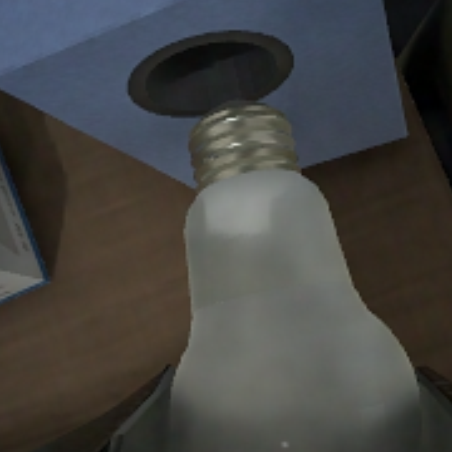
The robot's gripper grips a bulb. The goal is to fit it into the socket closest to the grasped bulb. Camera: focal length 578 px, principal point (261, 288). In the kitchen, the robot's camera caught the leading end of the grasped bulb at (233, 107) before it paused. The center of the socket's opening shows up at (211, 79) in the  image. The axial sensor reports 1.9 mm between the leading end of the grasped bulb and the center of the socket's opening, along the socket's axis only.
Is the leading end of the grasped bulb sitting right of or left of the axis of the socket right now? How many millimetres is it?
Right, 3.7 mm

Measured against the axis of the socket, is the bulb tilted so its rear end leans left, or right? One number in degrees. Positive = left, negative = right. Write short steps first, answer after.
Leading end at (233, 107)
50 mm back along its center line: (273, 304)
If it were straight, that would be at (275, 304)
The difference has a component of 2.7 px left
At about 4.21 px/mm, that's 2.7 / 4.21 = 0.6 mm
Its rear end leans asin(0.6 / 50) = 1° that way, so its leading end points right
So: 1

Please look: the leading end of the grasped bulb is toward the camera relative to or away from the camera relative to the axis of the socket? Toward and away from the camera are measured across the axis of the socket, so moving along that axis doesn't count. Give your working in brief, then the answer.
Leading end at (233, 107), socket at (211, 79)
Gap along the axis ≈ 1.9 mm
Pushed straight in, it lands at (232, 100)
Its miss has a component of 24.2 px away from the camera
Scale that way ≈ 1.92 px/mm
Offset = 24.2 / 1.92 = 12.6 mm
So: Away

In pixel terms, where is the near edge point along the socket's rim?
(203, 44)

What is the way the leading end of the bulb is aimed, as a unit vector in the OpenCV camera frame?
[-0.19, -0.97, 0.13]
